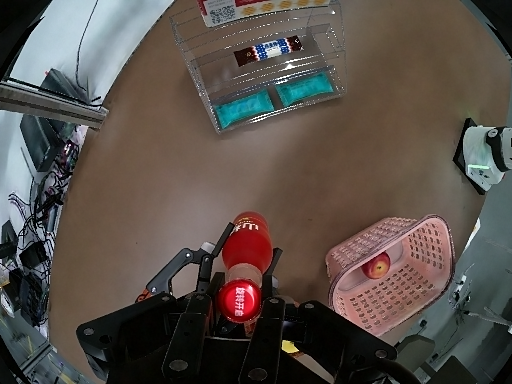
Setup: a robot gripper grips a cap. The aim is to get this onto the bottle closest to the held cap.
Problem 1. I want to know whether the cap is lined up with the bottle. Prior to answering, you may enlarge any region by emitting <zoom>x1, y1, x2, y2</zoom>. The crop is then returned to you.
<zoom>200, 250, 300, 350</zoom>
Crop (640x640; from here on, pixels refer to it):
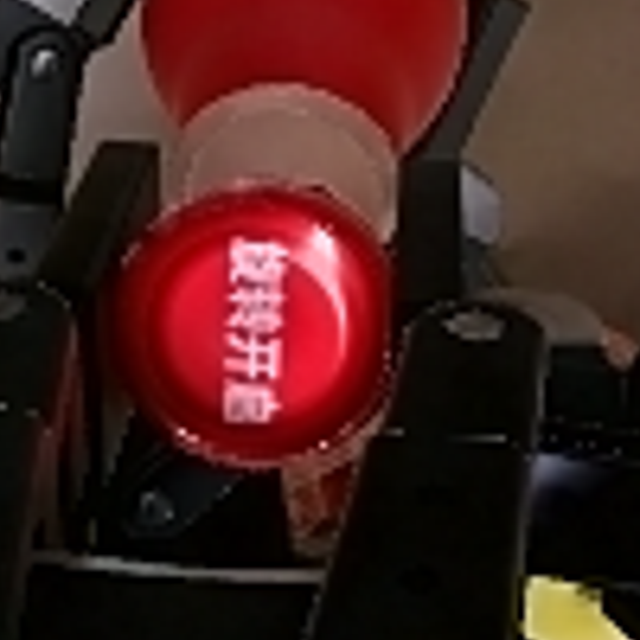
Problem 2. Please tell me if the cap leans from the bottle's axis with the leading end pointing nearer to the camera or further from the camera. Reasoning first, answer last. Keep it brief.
If it were straight, the cap would be seen about 33° from end-on
It's seen about 8° from end-on
Its back end leans 33 - 8 = 25° nearer to the camera, so its leading end points further from the camera
Answer: further
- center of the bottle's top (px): (275, 266)
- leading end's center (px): (268, 308)
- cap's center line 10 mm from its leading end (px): (260, 320)
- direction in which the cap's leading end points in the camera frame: [0.01, 0.34, 0.94]
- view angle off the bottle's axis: 32°
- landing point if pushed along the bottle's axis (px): (274, 265)
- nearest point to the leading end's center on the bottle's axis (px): (269, 309)
